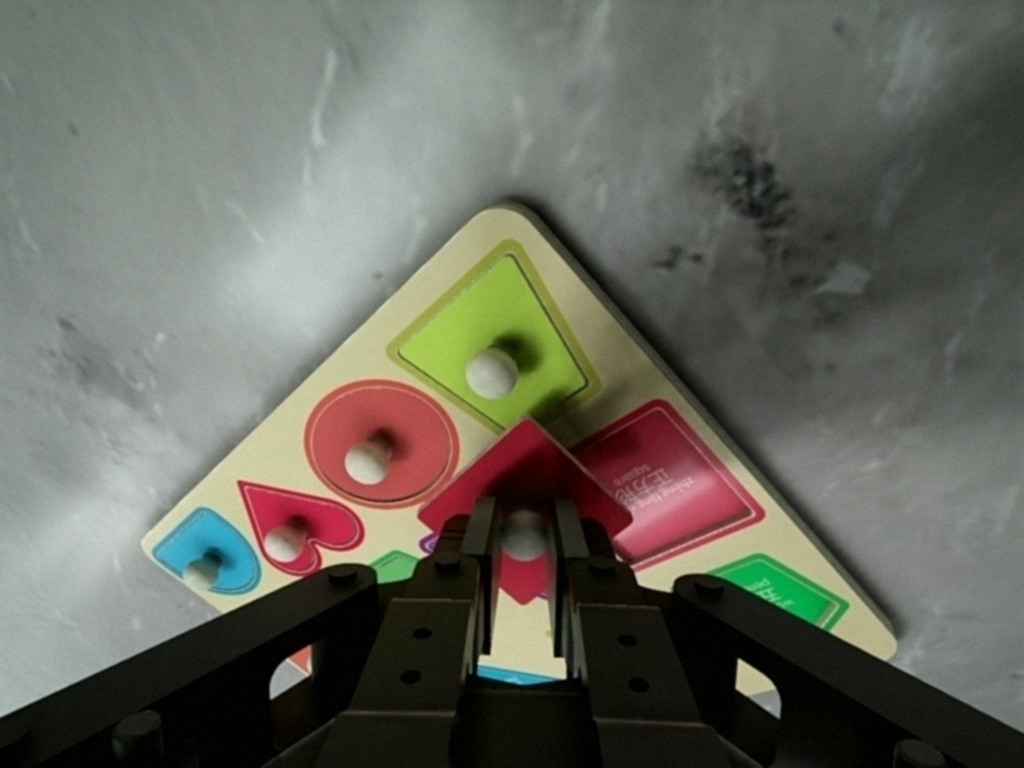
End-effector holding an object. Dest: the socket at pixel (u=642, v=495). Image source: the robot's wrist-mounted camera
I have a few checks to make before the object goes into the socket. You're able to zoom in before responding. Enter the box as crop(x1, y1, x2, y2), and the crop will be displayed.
crop(250, 130, 880, 760)
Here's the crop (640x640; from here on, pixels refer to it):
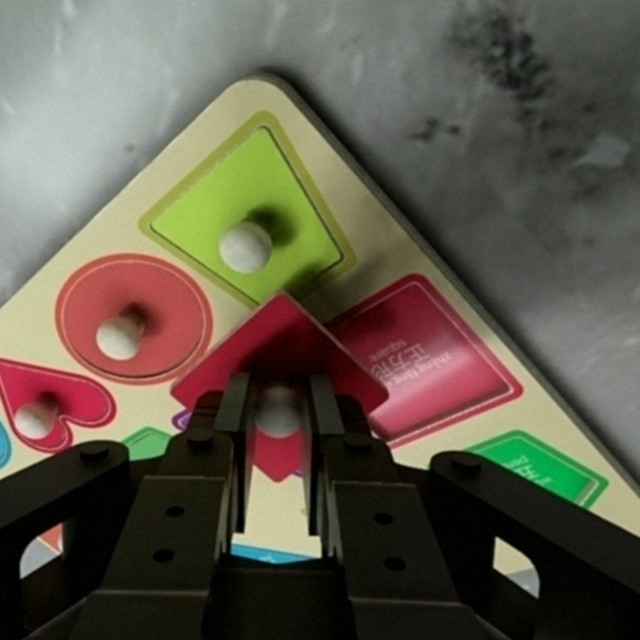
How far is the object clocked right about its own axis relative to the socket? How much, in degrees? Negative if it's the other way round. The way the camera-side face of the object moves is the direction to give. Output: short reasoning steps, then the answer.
Across its leading end, its midline runs from [222, 337] to [332, 435]
Matched to the socket, that would run from [224, 335] to [329, 437]
So it's rolled about 2° left
So: -2
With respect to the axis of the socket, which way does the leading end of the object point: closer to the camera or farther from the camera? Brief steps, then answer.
If it were straight, the object would be seen about 46° from end-on
It's seen about 33° from end-on
Its tail end leans 46 - 33 = 13° closer to the camera, so its leading end points farther from the camera
So: Farther
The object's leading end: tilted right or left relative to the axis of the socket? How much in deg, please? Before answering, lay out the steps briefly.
Leading end at [278, 387]
10 mm back along its center line: [278, 409]
If it were straight, that would be at [270, 415]
The difference has a component of 7.2 px right
At about 3.92 px/mm, that's 7.2 / 3.92 = 1.8 mm
Its tail end leans asin(1.8 / 10) = 10° that way, so its leading end points left
So: 10° left
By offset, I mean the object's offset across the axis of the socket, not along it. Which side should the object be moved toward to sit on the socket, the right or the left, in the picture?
right
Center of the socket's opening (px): [398, 371]
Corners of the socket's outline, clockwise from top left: [291, 352], [415, 281], [514, 390], [385, 444]
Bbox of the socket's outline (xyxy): [291, 281, 514, 444]
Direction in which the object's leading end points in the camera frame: [0.03, -0.35, 0.94]
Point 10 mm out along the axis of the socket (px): [397, 396]
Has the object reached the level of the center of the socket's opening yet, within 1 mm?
No
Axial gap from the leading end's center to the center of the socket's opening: 15.0 mm
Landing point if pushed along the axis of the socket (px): [290, 351]
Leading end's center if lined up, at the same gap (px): [396, 410]
